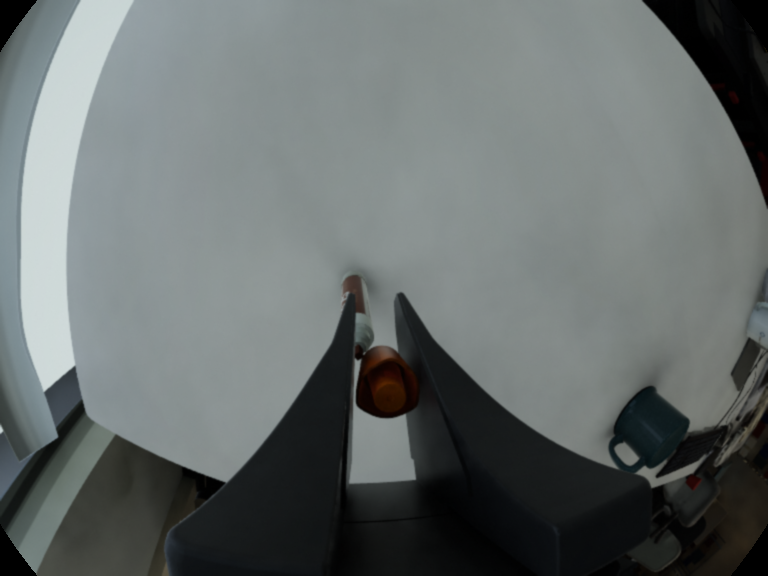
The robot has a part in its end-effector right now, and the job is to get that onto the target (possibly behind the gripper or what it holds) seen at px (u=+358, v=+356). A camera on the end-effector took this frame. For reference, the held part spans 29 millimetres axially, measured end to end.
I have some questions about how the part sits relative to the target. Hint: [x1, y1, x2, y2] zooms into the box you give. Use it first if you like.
[260, 290, 460, 490]
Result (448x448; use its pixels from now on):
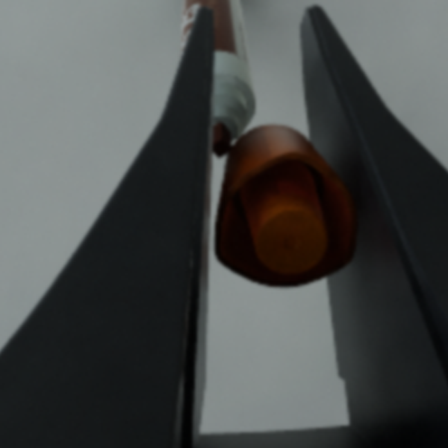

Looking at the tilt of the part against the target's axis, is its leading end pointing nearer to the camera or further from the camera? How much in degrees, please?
Further, 14°

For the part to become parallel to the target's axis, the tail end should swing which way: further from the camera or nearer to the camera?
Further

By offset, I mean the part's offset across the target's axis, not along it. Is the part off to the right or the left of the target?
It's off to the right.

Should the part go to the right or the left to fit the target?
It should go to the left.

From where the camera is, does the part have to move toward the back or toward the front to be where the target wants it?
back

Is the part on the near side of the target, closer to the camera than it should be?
Yes

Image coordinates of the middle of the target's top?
x=220, y=149

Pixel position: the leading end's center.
x=271, y=168

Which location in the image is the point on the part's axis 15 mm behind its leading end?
x=280, y=202

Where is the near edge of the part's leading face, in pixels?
x=266, y=123

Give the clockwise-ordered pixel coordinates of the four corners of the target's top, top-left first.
x=207, y=148, x=221, y=138, x=233, y=149, x=219, y=160

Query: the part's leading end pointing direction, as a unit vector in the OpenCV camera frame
[-0.09, -0.08, 0.99]

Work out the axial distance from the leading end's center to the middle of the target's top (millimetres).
24.1 mm

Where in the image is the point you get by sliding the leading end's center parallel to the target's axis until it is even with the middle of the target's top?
x=259, y=101
